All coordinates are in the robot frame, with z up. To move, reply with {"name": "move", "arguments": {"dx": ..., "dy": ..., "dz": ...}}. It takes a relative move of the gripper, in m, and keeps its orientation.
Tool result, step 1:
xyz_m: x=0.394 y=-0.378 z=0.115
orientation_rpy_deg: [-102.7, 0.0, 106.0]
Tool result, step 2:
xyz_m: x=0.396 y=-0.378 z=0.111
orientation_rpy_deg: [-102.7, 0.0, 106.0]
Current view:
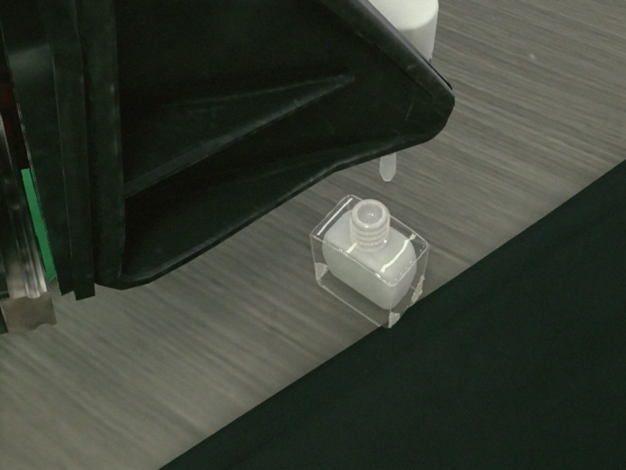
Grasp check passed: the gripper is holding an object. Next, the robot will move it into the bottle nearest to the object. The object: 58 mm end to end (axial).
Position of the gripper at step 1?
x=0.394 y=-0.378 z=0.115
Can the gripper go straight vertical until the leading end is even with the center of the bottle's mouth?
{"name": "move", "arguments": {"dx": 0.000, "dy": 0.000, "dz": -0.018}}
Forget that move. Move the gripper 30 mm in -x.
{"name": "move", "arguments": {"dx": -0.030, "dy": 0.000, "dz": 0.000}}
